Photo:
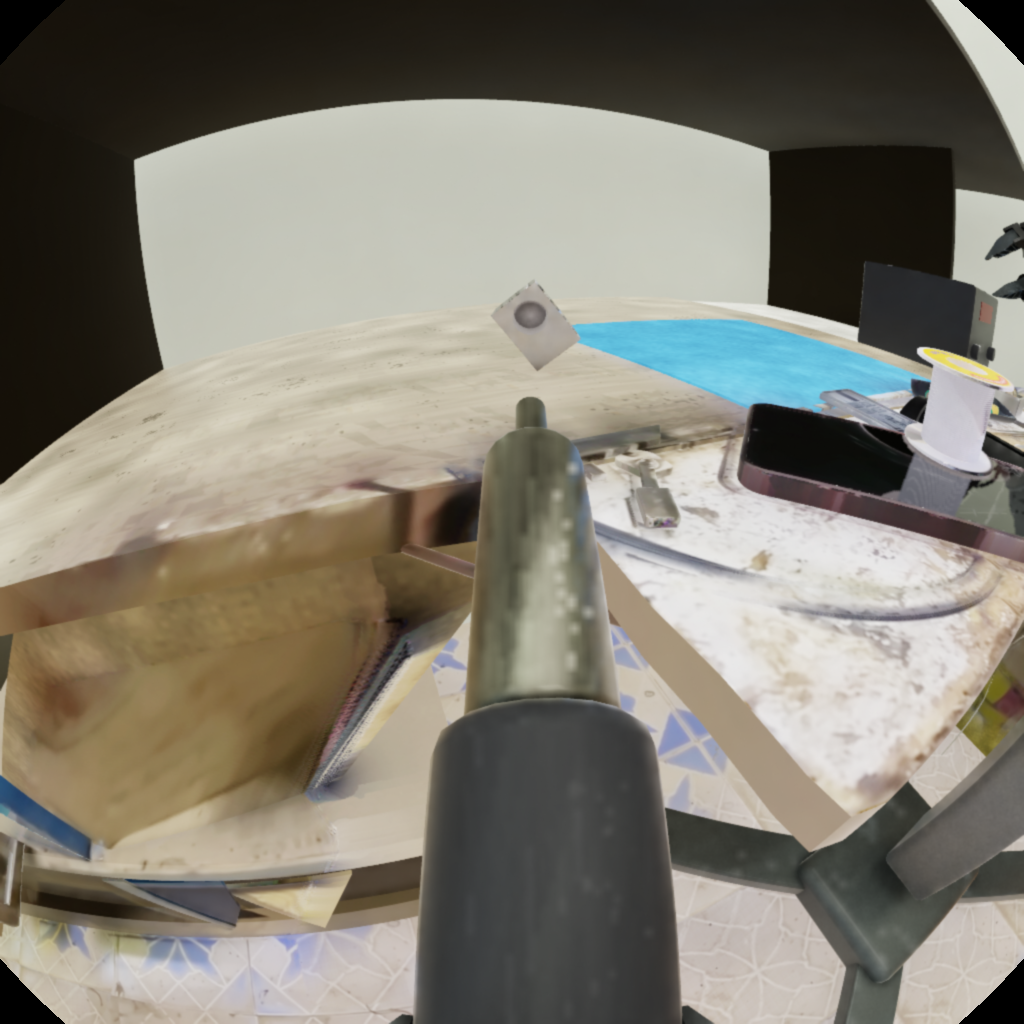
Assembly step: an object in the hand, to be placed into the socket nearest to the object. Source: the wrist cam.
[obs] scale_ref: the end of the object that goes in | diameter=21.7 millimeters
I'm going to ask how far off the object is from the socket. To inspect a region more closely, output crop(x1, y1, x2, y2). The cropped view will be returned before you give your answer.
crop(340, 180, 740, 580)
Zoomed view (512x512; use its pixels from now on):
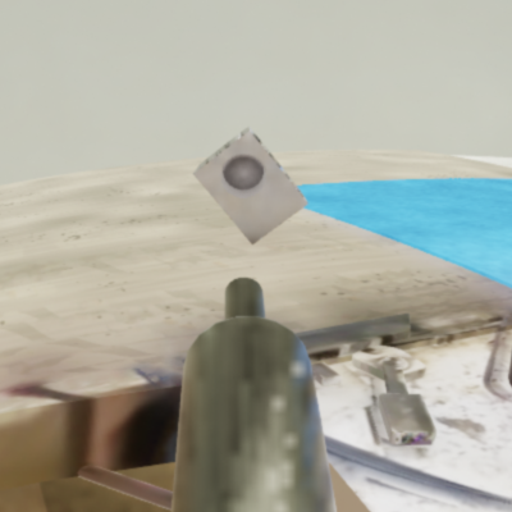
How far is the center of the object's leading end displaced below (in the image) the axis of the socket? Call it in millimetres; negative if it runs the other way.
0.1
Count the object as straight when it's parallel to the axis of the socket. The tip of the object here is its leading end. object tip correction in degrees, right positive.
2
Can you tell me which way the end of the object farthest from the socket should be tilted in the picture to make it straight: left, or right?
Left
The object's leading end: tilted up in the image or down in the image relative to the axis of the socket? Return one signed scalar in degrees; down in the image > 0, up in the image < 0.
-12
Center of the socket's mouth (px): [243, 176]
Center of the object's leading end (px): [243, 293]
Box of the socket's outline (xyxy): [220, 154, 265, 197]
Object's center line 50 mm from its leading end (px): [251, 468]
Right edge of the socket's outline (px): [265, 176]
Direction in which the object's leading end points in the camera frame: [0.01, -0.67, 0.74]
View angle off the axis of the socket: 7°
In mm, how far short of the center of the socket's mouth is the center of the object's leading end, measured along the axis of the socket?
Can't tell exactly from nearly end-on: probably 174 to 208 mm. A side view would settle it.
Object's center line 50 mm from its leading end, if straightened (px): [243, 410]
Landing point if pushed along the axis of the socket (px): [243, 176]
